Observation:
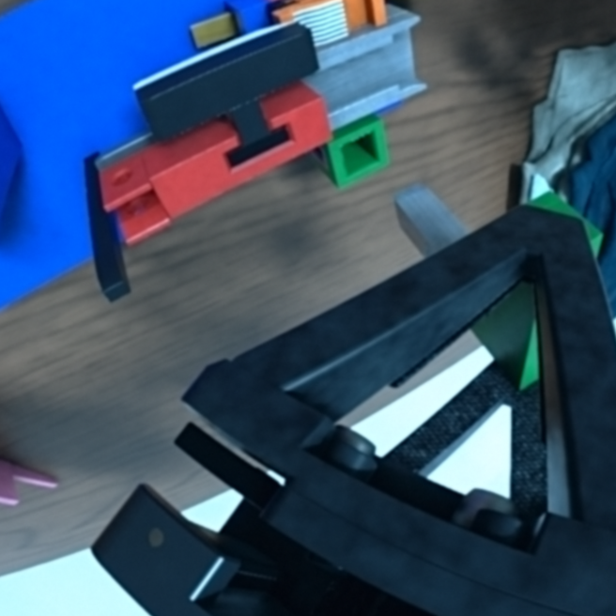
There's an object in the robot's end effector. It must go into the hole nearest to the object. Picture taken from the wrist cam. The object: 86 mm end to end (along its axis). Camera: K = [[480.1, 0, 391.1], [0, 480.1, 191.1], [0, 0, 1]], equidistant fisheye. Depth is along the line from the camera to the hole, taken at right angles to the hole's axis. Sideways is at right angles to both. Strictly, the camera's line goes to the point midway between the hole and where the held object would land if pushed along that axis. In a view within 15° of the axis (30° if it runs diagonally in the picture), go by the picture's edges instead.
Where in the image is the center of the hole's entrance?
(360, 154)
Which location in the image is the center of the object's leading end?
(406, 199)
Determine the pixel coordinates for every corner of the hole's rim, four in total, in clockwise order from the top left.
(339, 147), (373, 131), (379, 161), (347, 178)
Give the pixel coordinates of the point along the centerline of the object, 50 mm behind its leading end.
(478, 283)
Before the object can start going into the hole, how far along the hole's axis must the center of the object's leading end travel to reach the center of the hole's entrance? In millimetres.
27 mm
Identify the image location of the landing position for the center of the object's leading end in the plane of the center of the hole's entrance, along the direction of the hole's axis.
(370, 167)
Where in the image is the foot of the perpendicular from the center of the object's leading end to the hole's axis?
(396, 187)
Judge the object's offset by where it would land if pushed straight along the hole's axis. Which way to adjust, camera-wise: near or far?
Near.
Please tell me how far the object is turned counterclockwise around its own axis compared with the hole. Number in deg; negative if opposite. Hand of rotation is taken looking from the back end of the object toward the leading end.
0
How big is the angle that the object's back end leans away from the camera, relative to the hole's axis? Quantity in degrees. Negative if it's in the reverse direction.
-3
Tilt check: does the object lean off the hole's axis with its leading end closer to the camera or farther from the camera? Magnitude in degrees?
farther, 3°
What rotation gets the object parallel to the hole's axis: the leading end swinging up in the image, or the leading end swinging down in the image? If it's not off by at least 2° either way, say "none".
down
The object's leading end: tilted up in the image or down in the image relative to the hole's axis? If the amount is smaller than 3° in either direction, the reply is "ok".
up
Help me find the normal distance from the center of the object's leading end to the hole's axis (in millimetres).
9 mm
